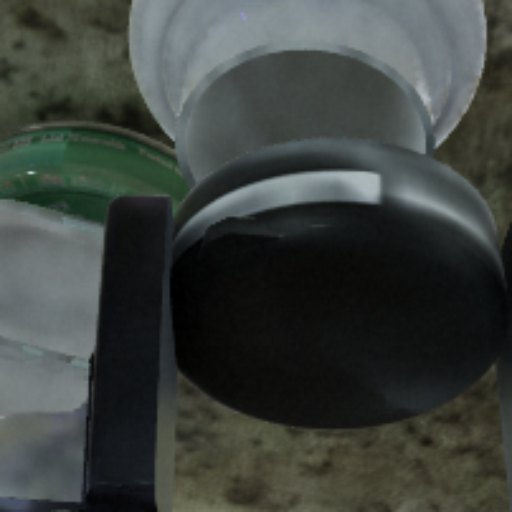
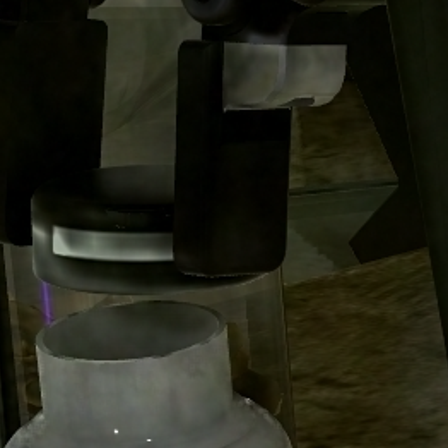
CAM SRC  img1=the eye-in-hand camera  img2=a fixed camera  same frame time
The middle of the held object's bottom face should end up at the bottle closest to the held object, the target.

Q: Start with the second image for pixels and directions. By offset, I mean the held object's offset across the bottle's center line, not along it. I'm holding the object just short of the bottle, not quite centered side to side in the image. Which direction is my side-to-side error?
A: Rightward.
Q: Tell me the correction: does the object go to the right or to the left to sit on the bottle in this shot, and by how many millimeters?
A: To the left, 4.7 millimeters
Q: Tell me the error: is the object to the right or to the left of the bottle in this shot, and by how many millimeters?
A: To the right, 4.7 millimeters
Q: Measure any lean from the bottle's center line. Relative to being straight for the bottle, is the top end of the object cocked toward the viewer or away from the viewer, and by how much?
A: Away from the viewer, 5°
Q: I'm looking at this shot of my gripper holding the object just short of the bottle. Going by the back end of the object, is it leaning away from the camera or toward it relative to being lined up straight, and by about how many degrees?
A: Away from the camera, 5°
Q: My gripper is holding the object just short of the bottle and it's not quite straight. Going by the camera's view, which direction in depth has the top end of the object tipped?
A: Away from the camera
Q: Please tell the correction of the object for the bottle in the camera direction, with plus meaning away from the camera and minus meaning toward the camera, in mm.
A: -10.3 mm
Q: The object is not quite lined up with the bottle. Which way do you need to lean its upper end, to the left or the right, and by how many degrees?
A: To the left, 4°
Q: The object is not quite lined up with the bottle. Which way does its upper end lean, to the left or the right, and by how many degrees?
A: To the right, 4°
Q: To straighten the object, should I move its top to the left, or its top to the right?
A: Top to the left
